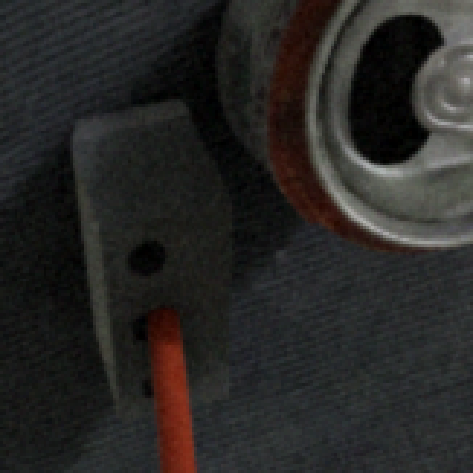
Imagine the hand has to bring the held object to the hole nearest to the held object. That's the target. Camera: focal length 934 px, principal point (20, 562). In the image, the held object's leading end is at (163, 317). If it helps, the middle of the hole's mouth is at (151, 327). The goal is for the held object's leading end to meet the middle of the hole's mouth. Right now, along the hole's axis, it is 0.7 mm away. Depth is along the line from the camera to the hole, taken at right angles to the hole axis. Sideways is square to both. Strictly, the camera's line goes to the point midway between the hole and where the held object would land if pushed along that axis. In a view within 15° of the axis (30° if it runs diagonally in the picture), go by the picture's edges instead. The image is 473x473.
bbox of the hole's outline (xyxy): [133, 312, 169, 342]
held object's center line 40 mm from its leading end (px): (174, 430)
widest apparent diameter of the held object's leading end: 32 px
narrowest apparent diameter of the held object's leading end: 24 px
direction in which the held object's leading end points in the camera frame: [0.02, -0.82, 0.57]
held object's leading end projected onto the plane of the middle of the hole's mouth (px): (162, 315)
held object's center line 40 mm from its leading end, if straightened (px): (201, 425)
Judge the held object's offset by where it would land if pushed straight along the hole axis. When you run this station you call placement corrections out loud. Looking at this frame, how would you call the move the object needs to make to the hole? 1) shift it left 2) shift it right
1
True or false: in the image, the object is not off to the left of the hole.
True
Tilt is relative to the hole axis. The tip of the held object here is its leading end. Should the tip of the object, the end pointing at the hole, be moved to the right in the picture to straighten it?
No
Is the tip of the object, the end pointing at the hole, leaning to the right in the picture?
Yes
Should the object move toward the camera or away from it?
away
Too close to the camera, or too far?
Too close.
